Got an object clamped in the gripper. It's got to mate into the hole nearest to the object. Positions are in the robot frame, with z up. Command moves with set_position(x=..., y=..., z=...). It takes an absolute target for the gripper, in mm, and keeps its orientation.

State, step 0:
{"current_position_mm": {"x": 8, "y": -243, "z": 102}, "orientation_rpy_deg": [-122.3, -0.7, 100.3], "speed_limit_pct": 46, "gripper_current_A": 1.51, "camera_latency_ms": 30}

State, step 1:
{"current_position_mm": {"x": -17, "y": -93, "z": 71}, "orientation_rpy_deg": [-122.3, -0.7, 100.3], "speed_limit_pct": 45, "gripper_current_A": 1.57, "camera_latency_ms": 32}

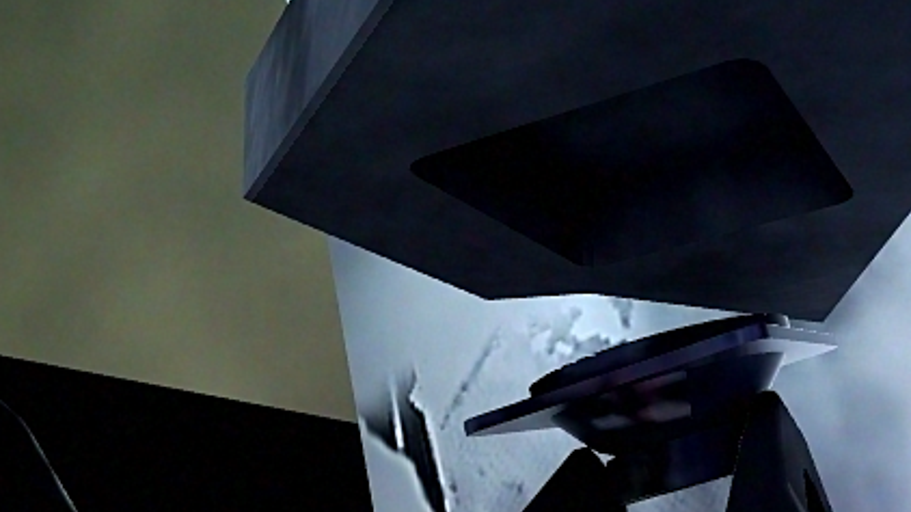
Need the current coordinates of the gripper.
{"x": -17, "y": -93, "z": 71}
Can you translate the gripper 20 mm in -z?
set_position(x=-17, y=-93, z=51)
